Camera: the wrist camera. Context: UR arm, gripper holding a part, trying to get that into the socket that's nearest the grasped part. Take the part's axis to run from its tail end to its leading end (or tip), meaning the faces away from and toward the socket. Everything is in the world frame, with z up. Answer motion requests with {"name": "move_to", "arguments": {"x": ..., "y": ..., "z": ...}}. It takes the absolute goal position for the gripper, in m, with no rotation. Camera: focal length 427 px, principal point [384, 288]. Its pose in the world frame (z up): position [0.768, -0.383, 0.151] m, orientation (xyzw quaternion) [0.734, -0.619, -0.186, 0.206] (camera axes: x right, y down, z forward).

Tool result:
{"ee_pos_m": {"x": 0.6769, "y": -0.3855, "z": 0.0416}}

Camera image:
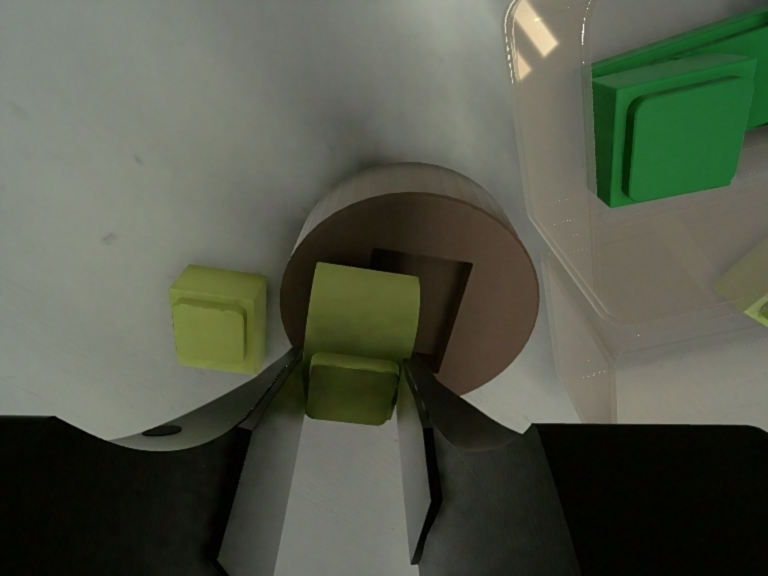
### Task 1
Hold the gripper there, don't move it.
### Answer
{"name": "move_to", "arguments": {"x": 0.6769, "y": -0.3855, "z": 0.0416}}
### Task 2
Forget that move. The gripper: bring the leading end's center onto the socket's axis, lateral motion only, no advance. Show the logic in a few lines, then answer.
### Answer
Now at {"x": 0.6769, "y": -0.3855, "z": 0.0416}
Move by {"x": 0.0043, "y": -0.0170, "z": 0.0000}
x: 0.6769 + 0.0043 = 0.6812
y: -0.3855 - 0.0170 = -0.4025
z: 0.0416 + 0.0000 = 0.0416
Answer: {"name": "move_to", "arguments": {"x": 0.6812, "y": -0.4025, "z": 0.0416}}
